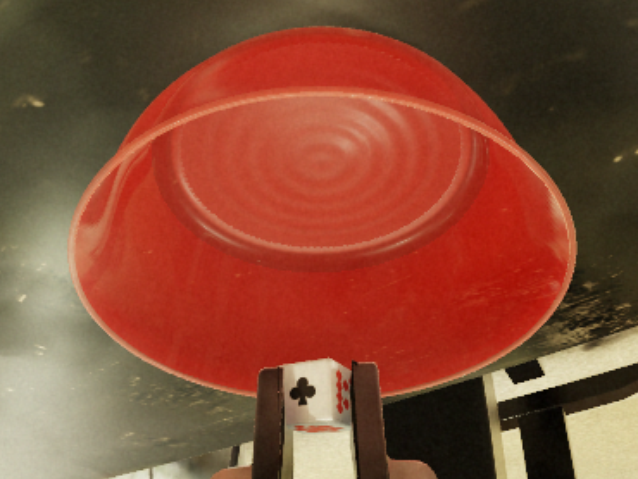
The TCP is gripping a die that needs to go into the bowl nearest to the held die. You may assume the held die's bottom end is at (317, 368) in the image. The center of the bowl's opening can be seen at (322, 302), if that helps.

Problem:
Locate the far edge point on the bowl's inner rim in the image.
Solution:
(322, 400)

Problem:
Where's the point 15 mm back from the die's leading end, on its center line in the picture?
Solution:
(317, 425)

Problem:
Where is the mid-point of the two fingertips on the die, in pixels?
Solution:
(319, 384)

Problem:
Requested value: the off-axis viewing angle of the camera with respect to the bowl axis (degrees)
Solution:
56.5°

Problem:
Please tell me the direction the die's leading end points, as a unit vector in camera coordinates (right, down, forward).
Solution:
[0.00, -0.96, 0.28]

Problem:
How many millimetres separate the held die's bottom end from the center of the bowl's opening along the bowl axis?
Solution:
7.4 mm

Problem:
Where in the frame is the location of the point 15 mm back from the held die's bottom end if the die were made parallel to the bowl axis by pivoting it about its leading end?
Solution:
(317, 422)

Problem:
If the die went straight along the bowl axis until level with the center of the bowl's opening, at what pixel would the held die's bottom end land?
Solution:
(316, 343)

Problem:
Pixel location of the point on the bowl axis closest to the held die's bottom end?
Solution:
(322, 329)

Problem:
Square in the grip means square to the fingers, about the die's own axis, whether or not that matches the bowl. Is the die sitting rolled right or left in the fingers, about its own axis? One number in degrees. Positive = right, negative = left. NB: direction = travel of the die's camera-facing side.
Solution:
-24.3

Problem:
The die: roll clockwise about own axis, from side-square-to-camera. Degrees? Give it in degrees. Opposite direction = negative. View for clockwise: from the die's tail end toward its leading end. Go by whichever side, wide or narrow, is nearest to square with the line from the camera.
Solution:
-27.2

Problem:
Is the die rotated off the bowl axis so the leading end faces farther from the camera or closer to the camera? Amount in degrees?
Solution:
Closer, 10.3°

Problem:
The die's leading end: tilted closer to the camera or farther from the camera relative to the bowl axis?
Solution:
Closer

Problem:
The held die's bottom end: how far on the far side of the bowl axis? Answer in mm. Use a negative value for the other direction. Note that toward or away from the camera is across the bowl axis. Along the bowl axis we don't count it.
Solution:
+19.8

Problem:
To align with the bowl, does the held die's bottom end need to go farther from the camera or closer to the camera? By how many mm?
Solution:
Closer, 19.8 mm
